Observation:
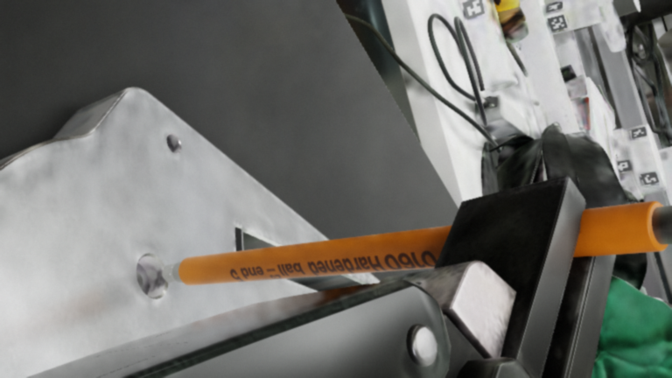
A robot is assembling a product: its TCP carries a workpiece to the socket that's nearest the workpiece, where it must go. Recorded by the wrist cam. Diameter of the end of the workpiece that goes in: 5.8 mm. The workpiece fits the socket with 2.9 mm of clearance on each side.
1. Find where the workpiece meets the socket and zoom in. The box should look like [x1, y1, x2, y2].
[100, 180, 270, 350]
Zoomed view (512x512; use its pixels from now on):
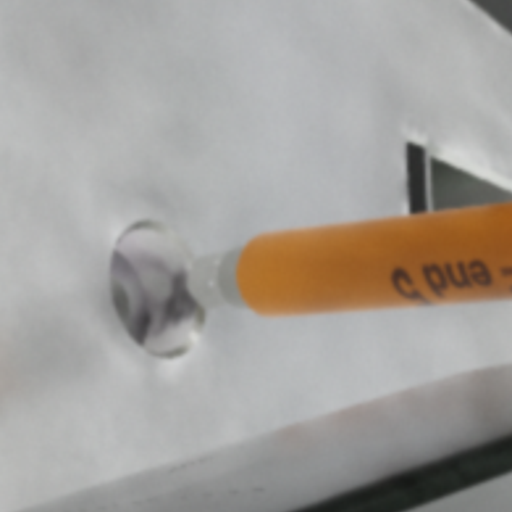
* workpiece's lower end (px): [204, 281]
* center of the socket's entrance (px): [158, 288]
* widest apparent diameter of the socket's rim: 128 px
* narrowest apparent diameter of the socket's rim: 83 px
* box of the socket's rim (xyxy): [114, 226, 201, 351]
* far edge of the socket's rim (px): [198, 277]
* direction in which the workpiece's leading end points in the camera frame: [-0.68, 0.13, 0.72]
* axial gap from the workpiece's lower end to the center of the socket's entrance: 5.0 mm
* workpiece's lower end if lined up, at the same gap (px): [200, 276]
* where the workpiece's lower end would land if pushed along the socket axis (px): [163, 293]

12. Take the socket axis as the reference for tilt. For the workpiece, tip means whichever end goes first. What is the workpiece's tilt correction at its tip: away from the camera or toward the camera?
The tip needs 21° toward the camera.

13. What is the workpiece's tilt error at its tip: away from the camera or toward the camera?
The tip is off by 21° away from the camera.

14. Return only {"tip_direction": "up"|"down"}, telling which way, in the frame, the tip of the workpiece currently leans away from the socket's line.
{"tip_direction": "up"}

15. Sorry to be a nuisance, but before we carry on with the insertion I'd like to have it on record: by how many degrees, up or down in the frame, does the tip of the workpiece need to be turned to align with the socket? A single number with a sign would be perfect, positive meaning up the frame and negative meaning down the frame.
-6°
